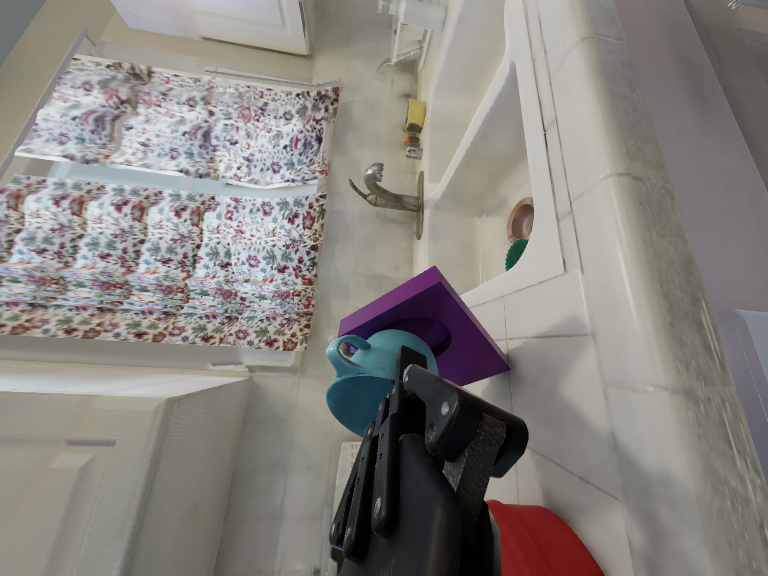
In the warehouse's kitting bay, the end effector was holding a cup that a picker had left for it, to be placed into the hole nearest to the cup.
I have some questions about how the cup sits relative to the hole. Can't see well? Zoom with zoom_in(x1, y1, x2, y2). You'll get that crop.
zoom_in(300, 270, 470, 440)
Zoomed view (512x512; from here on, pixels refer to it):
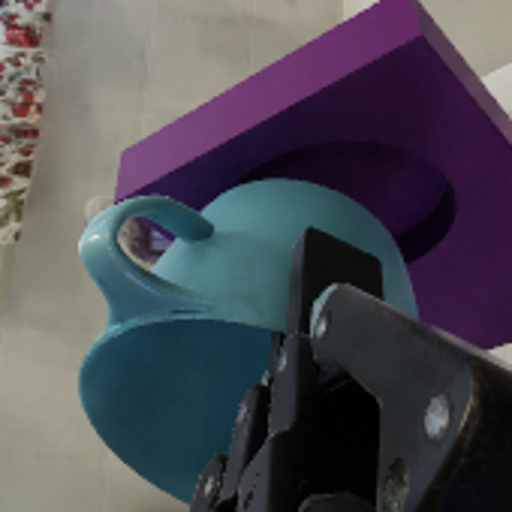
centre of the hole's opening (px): [339, 219]
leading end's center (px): [299, 249]
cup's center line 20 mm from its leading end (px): [287, 298]
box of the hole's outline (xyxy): [223, 141, 456, 281]
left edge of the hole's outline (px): [223, 229]
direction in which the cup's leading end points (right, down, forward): [0.24, -0.54, 0.81]
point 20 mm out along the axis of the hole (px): [346, 270]
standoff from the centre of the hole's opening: 11.5 mm
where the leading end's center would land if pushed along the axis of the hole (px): [297, 220]
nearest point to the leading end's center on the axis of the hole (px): [343, 247]

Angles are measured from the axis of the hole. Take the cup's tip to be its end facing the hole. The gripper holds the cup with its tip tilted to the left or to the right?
The tip is tilted to the right.

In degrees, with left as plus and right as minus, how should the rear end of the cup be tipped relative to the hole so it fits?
-13.8°

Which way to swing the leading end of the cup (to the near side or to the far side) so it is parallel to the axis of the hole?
near side

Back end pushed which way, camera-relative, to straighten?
Away from the camera.

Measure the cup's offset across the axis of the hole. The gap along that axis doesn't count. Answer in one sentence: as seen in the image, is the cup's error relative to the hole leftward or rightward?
Its error is leftward.

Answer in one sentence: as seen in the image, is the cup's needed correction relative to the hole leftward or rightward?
Its needed correction is rightward.
